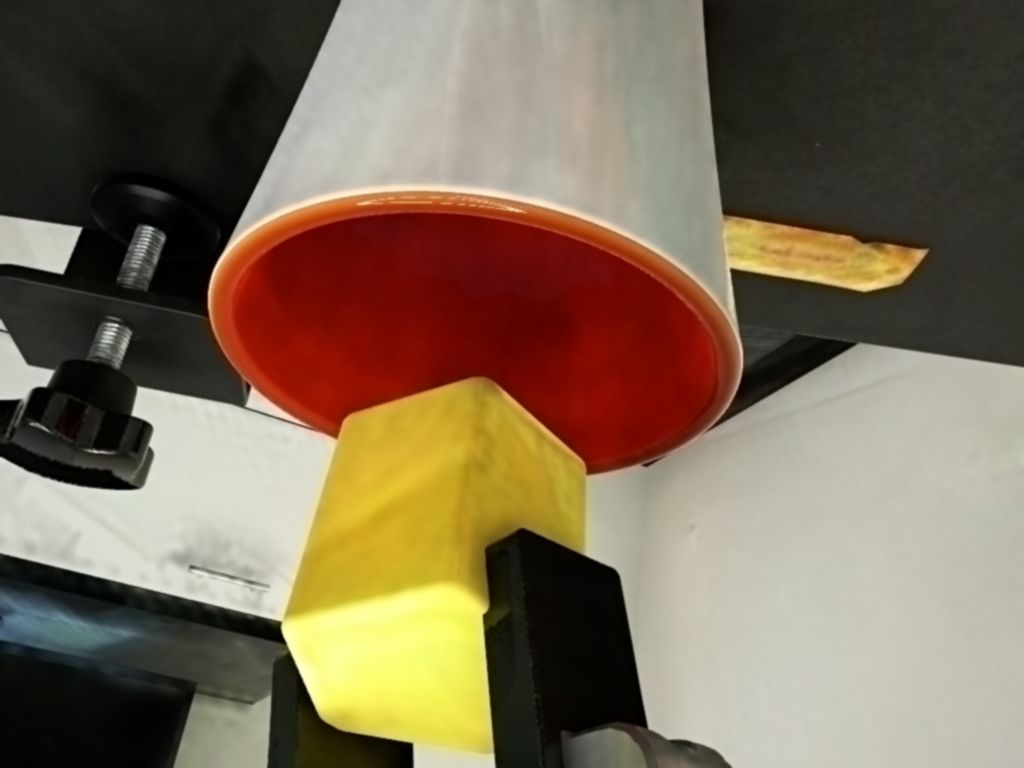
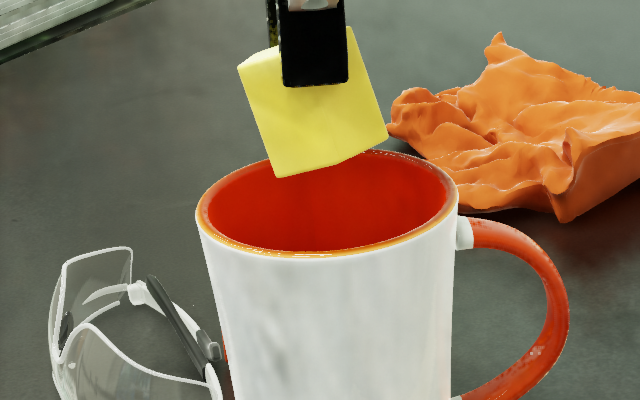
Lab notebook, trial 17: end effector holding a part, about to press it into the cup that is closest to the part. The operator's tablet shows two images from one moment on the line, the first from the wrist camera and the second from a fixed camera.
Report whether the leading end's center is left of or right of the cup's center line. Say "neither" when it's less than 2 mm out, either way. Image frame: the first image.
neither
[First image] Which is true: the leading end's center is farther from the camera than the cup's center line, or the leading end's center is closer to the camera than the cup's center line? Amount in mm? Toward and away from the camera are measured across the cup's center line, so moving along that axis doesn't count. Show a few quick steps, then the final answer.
The first image: leading end at (460, 467), cup at (472, 374)
The second image: leading end at (331, 156), cup at (326, 197)
Let g be the gap along the axis, d the offset away from the first image's camera, and s the offset to the right in the first image
s ≈ 0.4 mm
In the first image it looks 15.7 mm out along the axis: 0.87 g + 0.5 d = 15.7
In the second image it looks 13.7 mm out along the axis: 0.91 g - 0.28 d + 0.3 s = 13.7
Solving: g = 16.0 mm, d = 3.5 mm
Final answer: 3.5 mm farther
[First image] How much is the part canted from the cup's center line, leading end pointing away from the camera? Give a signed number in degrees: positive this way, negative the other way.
20
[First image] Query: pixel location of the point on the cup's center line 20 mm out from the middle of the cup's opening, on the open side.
(455, 480)
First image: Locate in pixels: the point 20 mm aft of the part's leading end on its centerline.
(445, 563)
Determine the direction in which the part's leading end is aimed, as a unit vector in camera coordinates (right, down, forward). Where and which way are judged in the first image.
[0.07, -0.65, 0.76]
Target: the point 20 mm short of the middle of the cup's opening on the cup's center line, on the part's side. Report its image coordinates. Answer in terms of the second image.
(321, 143)
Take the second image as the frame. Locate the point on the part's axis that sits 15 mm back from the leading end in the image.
(316, 114)
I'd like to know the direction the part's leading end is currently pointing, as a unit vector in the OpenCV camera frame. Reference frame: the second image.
[0.33, 0.93, 0.17]
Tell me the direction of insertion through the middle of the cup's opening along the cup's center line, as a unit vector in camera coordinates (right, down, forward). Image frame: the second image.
[0.08, 0.91, 0.41]
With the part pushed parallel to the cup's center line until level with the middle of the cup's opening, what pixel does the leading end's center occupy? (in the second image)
(335, 199)
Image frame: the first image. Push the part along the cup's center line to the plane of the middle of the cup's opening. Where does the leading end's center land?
(472, 384)
